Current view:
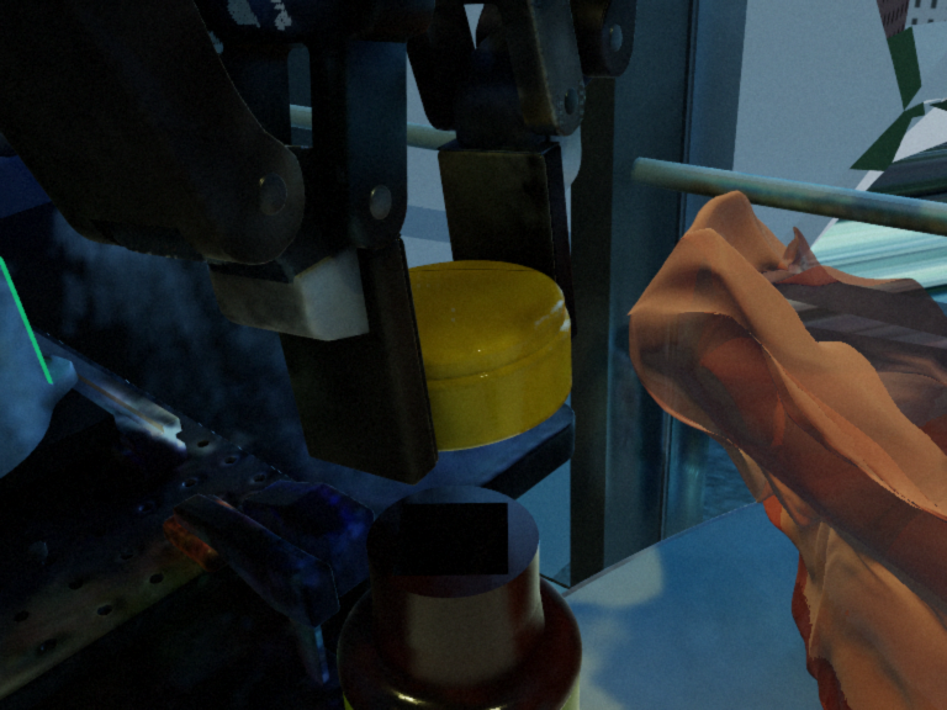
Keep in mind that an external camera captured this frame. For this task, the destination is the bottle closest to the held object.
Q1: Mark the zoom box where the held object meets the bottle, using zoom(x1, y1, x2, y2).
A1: zoom(200, 110, 770, 680)
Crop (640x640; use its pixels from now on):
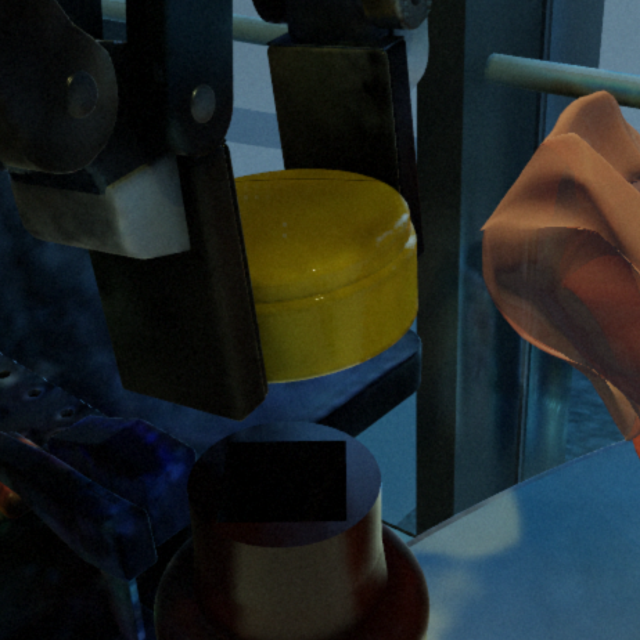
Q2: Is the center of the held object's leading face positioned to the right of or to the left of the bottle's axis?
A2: right
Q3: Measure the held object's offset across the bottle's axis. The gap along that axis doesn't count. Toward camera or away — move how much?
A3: 2.1 mm away from the camera.
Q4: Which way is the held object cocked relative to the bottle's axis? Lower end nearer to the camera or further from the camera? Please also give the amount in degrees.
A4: 3° nearer
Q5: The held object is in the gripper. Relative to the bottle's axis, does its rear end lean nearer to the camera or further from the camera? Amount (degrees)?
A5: 3° further
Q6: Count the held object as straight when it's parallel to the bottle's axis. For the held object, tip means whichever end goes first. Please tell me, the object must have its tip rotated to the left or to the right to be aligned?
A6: To the left.
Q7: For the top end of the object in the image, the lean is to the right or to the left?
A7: left
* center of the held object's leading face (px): (286, 312)
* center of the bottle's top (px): (284, 479)
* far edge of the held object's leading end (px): (283, 257)
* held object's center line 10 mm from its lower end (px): (278, 253)
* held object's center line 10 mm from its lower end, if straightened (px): (283, 254)
